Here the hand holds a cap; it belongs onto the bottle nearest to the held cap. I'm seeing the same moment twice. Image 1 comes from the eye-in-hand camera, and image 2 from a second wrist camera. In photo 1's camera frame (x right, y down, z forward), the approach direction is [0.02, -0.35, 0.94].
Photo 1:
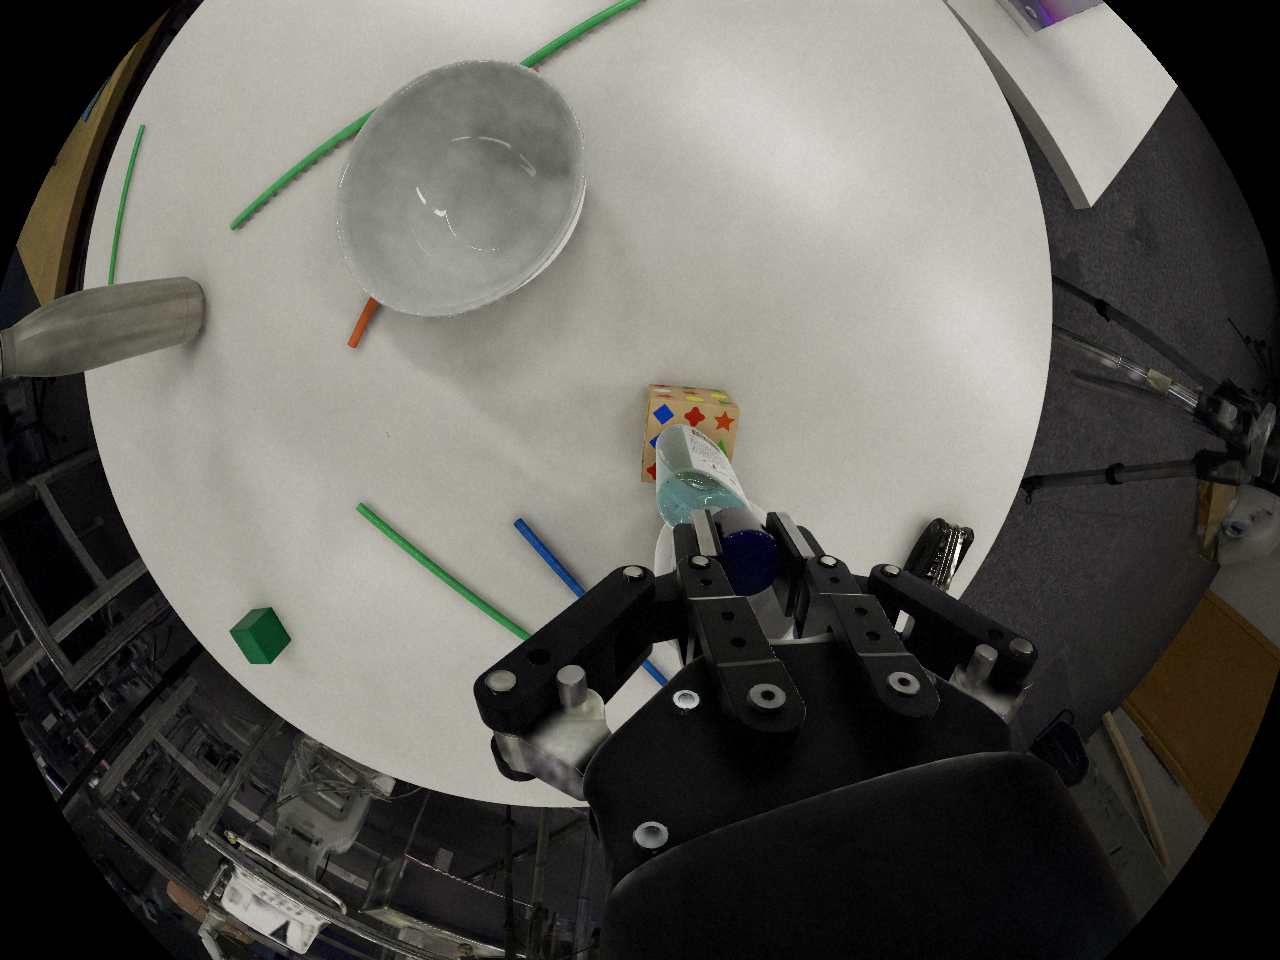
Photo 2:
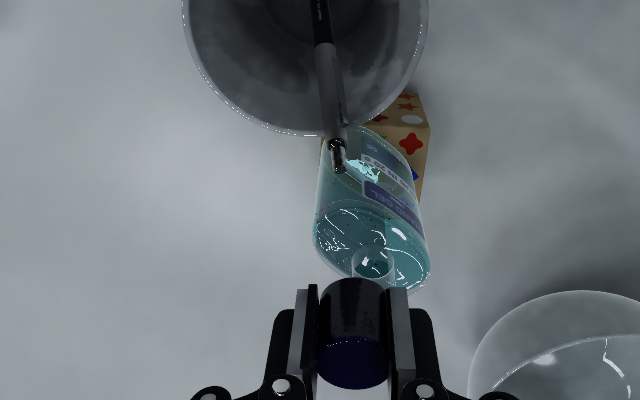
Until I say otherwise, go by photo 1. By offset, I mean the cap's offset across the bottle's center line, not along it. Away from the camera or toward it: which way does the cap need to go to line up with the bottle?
away

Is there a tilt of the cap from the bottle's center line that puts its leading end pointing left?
yes

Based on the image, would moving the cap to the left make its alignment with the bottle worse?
No

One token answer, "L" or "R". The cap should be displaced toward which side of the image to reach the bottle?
L

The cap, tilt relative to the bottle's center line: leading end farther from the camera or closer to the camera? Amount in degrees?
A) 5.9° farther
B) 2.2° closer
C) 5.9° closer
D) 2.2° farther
A

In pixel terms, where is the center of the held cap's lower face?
(732, 536)

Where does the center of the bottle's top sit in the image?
(709, 522)

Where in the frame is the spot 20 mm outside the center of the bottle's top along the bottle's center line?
(715, 545)

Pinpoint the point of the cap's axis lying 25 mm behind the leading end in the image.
(746, 563)

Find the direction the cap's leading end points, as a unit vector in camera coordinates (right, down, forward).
[0.01, -0.24, 0.97]

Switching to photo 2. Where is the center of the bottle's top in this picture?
(372, 261)

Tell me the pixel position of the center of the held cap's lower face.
(354, 302)

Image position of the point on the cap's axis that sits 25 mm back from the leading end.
(354, 362)

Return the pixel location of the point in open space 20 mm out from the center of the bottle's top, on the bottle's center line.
(373, 296)

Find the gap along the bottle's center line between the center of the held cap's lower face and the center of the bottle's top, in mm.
19 mm

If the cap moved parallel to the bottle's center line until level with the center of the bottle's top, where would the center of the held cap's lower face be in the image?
(354, 269)

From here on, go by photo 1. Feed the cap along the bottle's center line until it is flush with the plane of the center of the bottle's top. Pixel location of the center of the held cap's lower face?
(725, 515)

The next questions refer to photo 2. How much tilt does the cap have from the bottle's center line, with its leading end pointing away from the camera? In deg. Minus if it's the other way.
-6.5
